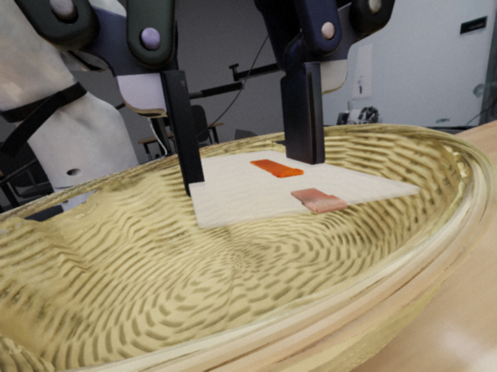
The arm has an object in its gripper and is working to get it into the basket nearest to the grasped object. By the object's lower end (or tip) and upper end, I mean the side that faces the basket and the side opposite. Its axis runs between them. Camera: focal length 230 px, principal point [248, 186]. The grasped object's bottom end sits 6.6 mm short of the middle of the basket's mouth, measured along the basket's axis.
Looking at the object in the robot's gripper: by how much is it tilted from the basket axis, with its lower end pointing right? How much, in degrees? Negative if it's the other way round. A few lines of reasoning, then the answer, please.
Lower end at [254, 171]
10 mm back along its center line: [252, 144]
If it were straight, that would be at [249, 145]
The difference has a component of 3.2 px right
At about 2.74 px/mm, that's 3.2 / 2.74 = 1.2 mm
Its upper end leans asin(1.2 / 10) = 7° that way, so its lower end points left
=> -7
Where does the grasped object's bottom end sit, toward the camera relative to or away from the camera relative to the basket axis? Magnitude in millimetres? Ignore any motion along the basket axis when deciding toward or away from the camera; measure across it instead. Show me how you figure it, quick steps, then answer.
Lower end at [254, 171], basket at [218, 177]
Gap along the axis ≈ 6.6 mm
Pushed straight in, it lands at [257, 187]
Its miss has a component of 17.7 px toward the camera
Scale that way ≈ 0.73 px/mm
Offset = 17.7 / 0.73 = 24.2 mm
=> 24.2 mm toward
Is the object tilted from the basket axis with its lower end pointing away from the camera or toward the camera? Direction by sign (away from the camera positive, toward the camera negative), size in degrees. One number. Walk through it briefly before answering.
If it were straight, the object would be seen about 73° from end-on
It's seen about 78° from end-on
Its upper end leans 78 - 73 = 5° away from the camera, so its lower end points toward the camera
=> -5
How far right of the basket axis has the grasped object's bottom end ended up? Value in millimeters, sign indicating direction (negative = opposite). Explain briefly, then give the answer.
Lower end at [254, 171], basket at [218, 177]
Gap along the axis ≈ 6.6 mm
Pushed straight in, it lands at [257, 187]
Its miss has a component of 35.6 px right
Scale that way ≈ 2.31 px/mm
Offset = 35.6 / 2.31 = 15.4 mm
=> +15.4
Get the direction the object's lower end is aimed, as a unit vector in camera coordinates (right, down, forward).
[0.08, 0.96, 0.27]
